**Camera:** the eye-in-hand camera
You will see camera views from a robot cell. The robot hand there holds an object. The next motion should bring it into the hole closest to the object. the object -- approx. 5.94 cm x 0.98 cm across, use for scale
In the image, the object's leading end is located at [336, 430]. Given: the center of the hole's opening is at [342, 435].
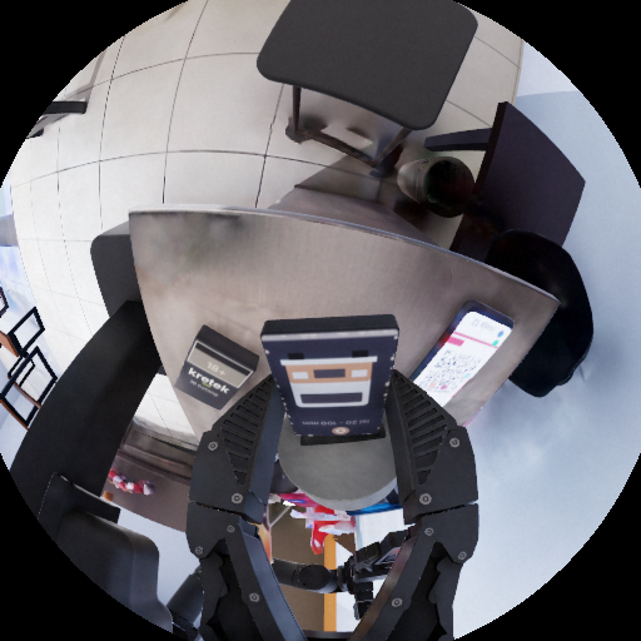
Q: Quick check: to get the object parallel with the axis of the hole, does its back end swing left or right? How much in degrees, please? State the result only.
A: Left, 5°

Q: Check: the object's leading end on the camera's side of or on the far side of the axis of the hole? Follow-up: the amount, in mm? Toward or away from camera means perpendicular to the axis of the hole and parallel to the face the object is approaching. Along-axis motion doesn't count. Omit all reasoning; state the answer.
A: Far side, 3.6 mm

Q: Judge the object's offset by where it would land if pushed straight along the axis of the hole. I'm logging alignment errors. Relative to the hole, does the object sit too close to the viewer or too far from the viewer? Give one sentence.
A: It sits too far from the viewer.

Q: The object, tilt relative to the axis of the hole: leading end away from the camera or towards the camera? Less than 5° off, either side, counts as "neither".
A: neither

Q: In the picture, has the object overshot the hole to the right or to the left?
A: It has overshot to the left.

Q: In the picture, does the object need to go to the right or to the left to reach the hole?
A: It needs to go to the right.

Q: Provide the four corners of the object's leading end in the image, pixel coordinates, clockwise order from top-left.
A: [296, 424], [377, 422], [378, 434], [295, 436]

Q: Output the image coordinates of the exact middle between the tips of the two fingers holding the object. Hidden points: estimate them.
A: [333, 383]

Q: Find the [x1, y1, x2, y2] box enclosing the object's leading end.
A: [295, 422, 378, 436]

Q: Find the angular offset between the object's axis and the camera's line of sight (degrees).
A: 27°

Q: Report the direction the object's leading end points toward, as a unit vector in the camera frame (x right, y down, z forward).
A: [0.09, 0.80, 0.60]

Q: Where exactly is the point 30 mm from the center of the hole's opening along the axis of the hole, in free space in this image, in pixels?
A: [336, 415]

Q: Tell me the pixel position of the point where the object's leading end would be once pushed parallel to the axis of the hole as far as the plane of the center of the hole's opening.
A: [337, 432]
